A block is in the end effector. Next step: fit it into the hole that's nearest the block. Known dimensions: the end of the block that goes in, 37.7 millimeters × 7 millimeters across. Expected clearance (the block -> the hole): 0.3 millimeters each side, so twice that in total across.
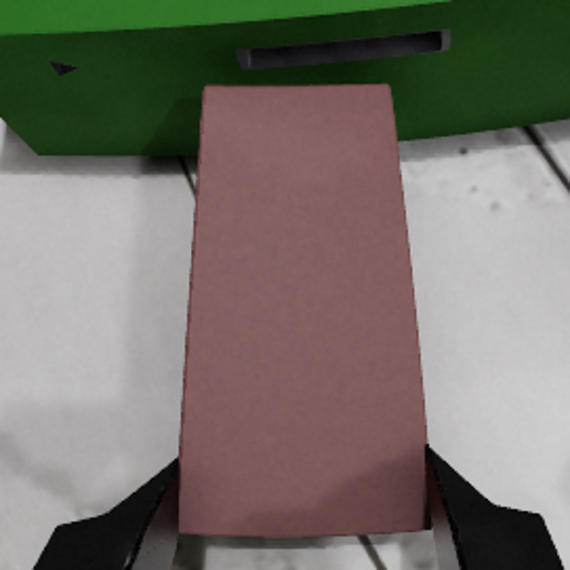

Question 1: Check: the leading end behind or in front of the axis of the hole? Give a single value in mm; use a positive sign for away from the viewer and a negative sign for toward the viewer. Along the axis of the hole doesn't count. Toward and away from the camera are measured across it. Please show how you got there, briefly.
Leading end at (296, 90), hole at (343, 51)
Gap along the axis ≈ 5.7 mm
Pushed straight in, it lands at (296, 65)
Its miss has a component of 12.4 px away from the viewer
Scale that way ≈ 2.52 px/mm
Offset = 12.4 / 2.52 = 4.9 mm
Final answer: +4.9

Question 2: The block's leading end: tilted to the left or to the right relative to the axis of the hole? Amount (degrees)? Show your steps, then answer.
Leading end at (296, 90)
50 mm back along its center line: (302, 347)
If it were straight, that would be at (297, 345)
The difference has a component of 4.2 px to the right
At about 5.99 px/mm, that's 4.2 / 5.99 = 0.7 mm
Its tail end leans asin(0.7 / 50) = 1° that way, so its leading end points to the left
Final answer: Left, 1 degree

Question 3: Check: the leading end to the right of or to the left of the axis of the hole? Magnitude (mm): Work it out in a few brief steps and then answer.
Leading end at (296, 90), hole at (343, 51)
Gap along the axis ≈ 5.7 mm
Pushed straight in, it lands at (296, 65)
Its miss has a component of 47.7 px to the left
Scale that way ≈ 5.11 px/mm
Offset = 47.7 / 5.11 = 9.3 mm
Final answer: Left, 9.3 mm

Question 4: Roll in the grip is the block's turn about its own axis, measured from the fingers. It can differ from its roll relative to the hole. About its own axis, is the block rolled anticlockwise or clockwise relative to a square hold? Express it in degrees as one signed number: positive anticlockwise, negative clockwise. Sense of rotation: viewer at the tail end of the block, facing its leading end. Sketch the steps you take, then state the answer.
Across its leading end, its midline runs from (203, 89) to (387, 89)
Square in the fingers, that would run from (204, 94) to (389, 84)
So it's rolled about 7° clockwise
Final answer: -7

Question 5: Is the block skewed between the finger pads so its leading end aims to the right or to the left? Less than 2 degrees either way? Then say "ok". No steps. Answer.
ok

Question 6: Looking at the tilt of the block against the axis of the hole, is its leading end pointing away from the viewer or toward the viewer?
Toward

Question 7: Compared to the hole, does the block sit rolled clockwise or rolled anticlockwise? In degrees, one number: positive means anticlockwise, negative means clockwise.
-12

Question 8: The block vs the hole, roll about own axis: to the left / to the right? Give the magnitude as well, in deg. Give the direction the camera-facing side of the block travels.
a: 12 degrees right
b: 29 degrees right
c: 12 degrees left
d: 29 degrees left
a
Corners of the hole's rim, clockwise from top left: (242, 49), (442, 30), (441, 50), (249, 68)
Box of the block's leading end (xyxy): [203, 82, 390, 96]
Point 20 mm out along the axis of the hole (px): (348, 145)
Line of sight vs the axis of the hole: 60 degrees
